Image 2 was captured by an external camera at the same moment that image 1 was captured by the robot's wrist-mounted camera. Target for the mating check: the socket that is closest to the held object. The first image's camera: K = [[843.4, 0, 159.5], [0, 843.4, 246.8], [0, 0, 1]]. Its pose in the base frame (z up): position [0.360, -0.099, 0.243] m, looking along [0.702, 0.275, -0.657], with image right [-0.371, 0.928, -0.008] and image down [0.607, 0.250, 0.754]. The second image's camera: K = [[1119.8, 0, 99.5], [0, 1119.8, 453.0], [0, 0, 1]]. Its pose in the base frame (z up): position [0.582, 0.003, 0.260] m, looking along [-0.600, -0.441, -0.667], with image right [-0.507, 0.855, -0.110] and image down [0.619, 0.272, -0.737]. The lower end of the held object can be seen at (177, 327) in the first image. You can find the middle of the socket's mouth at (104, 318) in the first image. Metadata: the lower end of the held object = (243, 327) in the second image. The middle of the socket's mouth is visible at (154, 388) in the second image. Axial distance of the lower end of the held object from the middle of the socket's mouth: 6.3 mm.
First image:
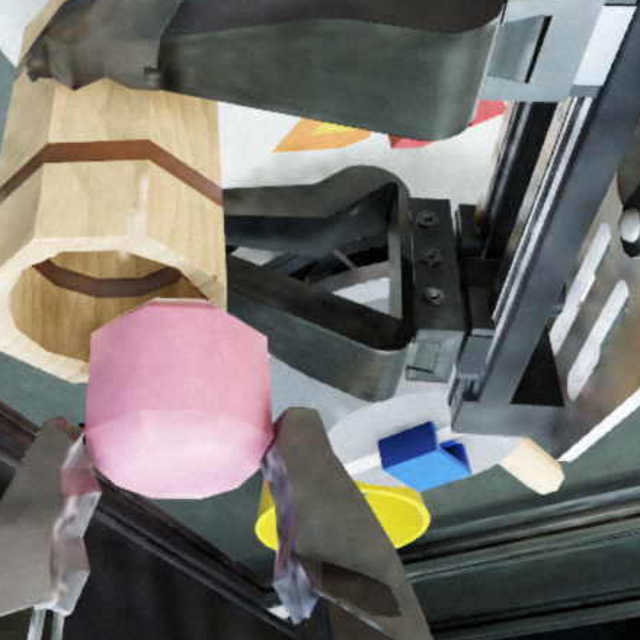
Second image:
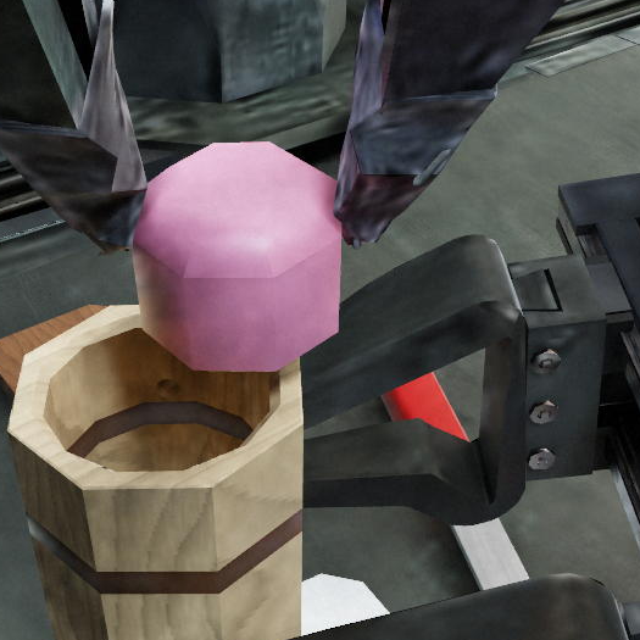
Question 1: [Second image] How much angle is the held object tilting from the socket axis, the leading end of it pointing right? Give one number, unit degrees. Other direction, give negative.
+1

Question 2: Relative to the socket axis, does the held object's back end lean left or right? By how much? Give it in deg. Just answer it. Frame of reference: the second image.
left, 1°

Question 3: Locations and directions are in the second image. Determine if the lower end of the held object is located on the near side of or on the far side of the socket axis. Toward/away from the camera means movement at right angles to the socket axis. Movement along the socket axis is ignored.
far side

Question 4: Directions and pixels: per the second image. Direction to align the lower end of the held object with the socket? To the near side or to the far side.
near side

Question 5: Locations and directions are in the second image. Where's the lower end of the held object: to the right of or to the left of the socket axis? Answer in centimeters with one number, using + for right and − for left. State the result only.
+1.33

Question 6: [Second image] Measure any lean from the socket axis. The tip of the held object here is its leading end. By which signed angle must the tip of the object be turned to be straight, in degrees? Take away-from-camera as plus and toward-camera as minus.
-6°

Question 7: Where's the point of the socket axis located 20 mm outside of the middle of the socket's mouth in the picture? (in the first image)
(97, 421)

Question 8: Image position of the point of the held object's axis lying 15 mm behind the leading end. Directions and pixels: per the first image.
(177, 413)

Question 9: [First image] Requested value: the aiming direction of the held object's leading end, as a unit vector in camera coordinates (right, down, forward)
[0.02, -0.82, 0.58]

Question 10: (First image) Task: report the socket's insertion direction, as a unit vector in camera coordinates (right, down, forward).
[0.01, -0.75, 0.66]

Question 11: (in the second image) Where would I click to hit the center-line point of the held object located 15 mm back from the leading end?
(238, 244)

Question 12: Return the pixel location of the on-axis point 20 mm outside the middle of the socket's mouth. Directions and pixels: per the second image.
(143, 272)

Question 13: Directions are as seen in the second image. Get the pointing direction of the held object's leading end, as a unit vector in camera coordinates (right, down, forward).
[0.13, 0.66, 0.74]

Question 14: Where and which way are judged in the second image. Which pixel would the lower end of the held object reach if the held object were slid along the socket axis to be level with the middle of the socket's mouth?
(244, 362)

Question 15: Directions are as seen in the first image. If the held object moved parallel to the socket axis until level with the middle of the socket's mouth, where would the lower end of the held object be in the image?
(177, 296)

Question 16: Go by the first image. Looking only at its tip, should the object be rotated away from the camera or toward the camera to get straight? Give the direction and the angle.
Away from the camera, 6°

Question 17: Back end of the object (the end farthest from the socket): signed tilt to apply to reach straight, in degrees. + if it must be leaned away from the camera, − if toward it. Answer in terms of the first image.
-6°
